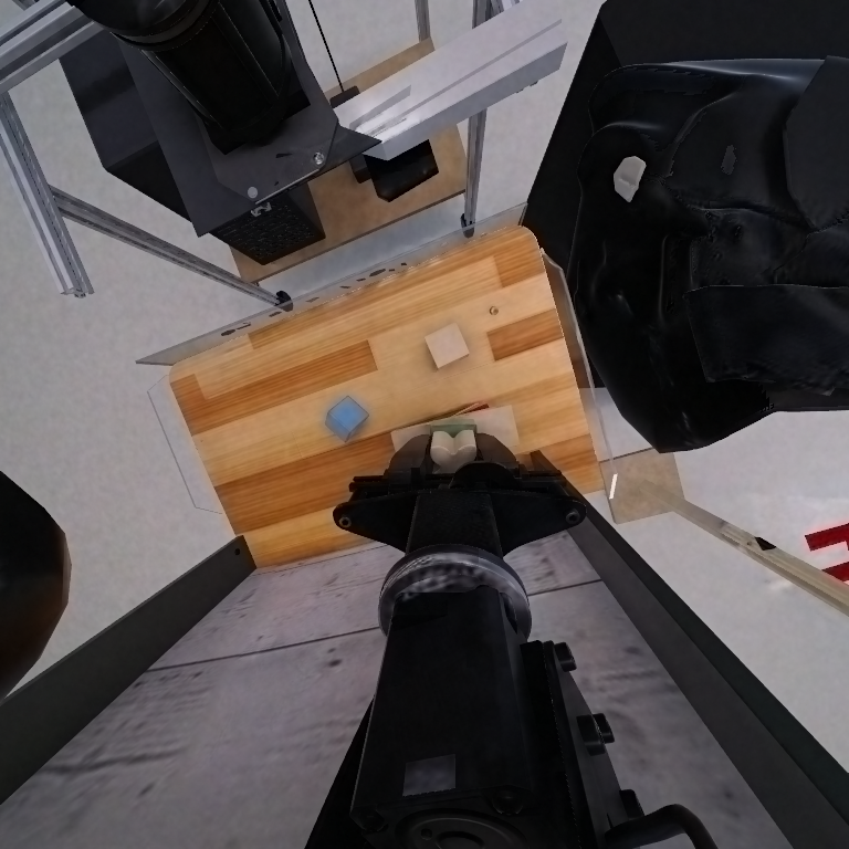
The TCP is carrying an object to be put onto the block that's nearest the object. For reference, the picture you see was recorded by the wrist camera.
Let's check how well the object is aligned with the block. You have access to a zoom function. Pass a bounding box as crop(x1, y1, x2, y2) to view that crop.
crop(390, 380, 510, 500)
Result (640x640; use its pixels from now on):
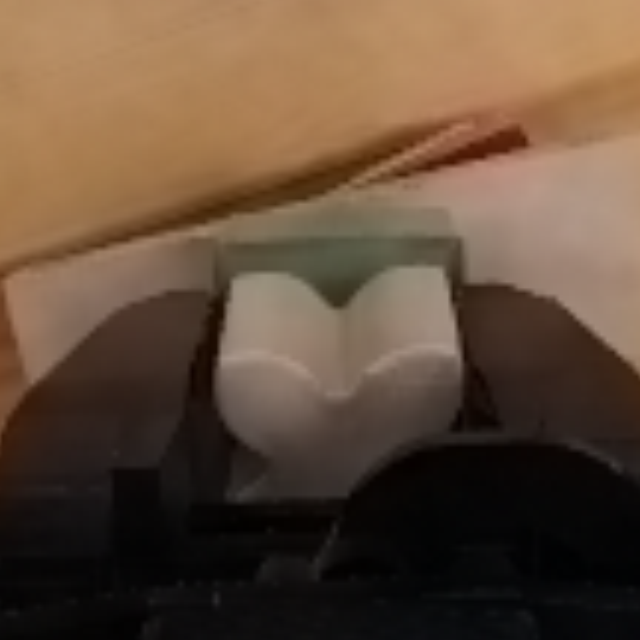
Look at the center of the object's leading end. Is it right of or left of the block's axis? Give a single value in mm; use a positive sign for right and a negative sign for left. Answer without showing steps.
-0.3
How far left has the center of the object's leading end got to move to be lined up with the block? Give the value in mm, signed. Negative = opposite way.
-0.3
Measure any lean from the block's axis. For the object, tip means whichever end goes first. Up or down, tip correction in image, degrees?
Down 10°
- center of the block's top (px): x=342, y=362
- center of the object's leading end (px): x=340, y=366
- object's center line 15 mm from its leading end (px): x=340, y=422
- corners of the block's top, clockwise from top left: x=213, y=242, x=465, y=234, x=471, y=481, x=224, y=484
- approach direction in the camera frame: [0.11, -0.14, 0.98]
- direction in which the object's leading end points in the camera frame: [0.09, -0.31, 0.94]
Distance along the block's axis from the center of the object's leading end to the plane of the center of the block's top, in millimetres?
Can't tell exactly when looking along the axis: probably 0 to 10 mm. A look from the side would settle it.
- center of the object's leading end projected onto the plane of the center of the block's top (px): x=340, y=362
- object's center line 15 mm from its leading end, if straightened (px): x=338, y=398
